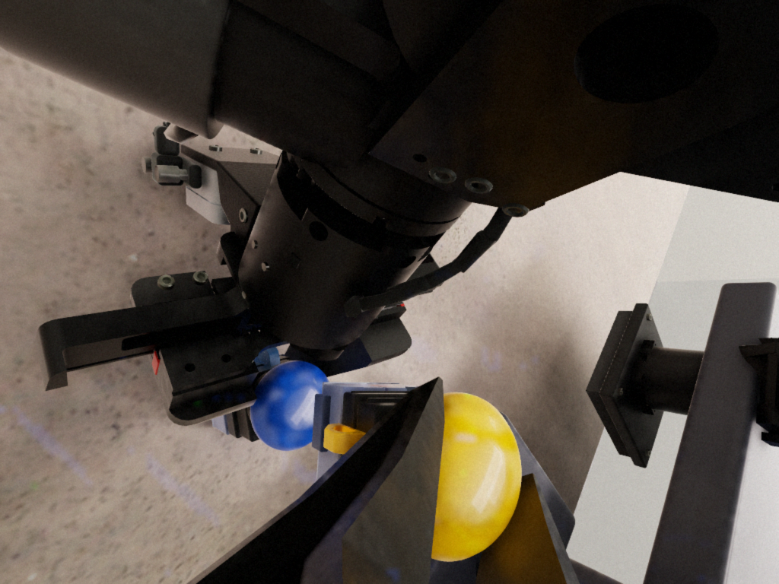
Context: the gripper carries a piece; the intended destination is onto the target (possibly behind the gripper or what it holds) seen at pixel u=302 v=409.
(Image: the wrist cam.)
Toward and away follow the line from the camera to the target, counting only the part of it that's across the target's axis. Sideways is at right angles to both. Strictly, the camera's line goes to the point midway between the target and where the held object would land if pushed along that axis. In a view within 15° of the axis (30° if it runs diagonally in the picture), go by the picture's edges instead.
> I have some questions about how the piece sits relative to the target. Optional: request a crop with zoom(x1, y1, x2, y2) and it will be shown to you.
zoom(200, 234, 550, 584)
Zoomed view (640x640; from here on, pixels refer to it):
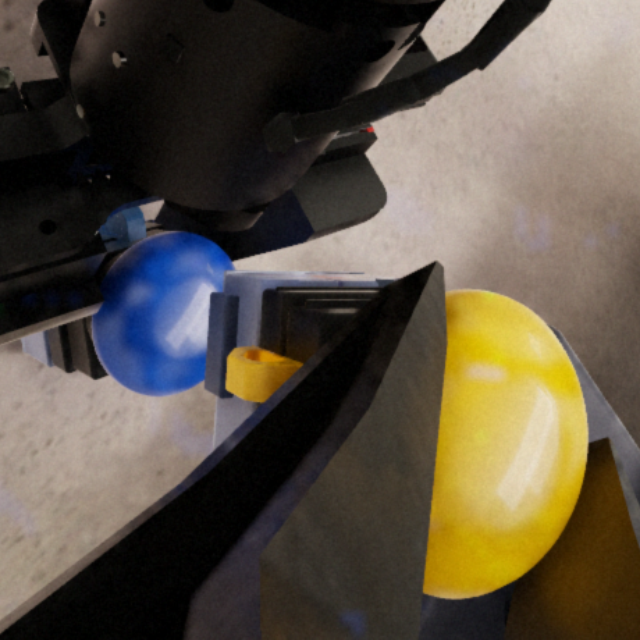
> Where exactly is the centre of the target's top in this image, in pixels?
(187, 320)
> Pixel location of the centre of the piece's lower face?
(285, 364)
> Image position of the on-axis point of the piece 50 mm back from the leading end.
(419, 415)
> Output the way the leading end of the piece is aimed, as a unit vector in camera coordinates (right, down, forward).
[-0.49, 0.13, 0.86]
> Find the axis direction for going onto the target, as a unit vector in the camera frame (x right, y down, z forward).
[-0.65, 0.02, 0.76]
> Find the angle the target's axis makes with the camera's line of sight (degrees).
32°
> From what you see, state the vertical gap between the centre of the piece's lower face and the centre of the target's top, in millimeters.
36.4 mm
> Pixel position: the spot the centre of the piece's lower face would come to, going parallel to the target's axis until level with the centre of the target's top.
(198, 329)
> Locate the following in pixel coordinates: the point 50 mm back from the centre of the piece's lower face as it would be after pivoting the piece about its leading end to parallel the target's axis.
(466, 437)
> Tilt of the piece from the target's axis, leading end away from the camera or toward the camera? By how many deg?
away, 13°
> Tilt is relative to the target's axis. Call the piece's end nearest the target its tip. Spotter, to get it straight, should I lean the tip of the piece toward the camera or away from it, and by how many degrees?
Toward the camera, 13°
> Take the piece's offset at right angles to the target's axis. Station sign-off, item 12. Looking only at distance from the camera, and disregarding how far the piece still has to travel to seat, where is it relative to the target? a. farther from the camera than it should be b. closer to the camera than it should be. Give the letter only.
a
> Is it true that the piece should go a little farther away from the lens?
No
